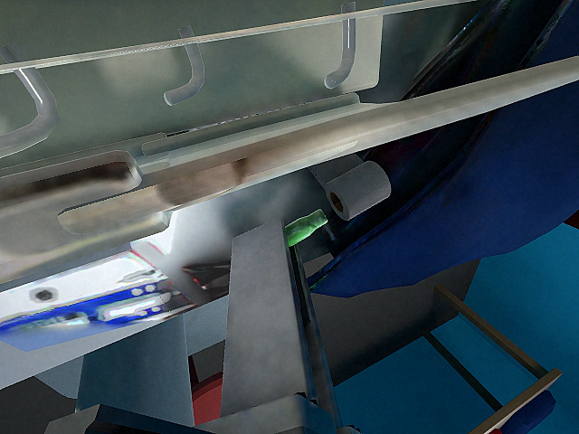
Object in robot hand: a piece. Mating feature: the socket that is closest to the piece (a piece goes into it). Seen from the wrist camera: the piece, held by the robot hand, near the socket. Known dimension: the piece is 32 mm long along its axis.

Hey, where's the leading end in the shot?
[324, 214]
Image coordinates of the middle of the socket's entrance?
[336, 202]
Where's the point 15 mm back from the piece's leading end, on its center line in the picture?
[300, 229]
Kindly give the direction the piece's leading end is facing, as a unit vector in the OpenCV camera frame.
[0.85, -0.52, -0.13]
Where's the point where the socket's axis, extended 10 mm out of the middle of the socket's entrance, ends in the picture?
[319, 211]
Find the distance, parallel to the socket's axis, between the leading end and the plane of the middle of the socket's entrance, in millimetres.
6.4 mm
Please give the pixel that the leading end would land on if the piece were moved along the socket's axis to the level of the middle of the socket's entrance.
[334, 209]
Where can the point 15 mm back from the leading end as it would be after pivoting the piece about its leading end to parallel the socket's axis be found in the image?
[300, 228]
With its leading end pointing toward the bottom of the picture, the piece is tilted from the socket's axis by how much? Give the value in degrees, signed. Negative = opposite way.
-1
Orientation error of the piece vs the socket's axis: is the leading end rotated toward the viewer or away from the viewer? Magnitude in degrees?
Toward, 16°
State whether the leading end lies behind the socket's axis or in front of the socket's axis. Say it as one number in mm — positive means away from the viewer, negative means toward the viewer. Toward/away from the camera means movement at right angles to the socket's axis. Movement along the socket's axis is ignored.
8.8
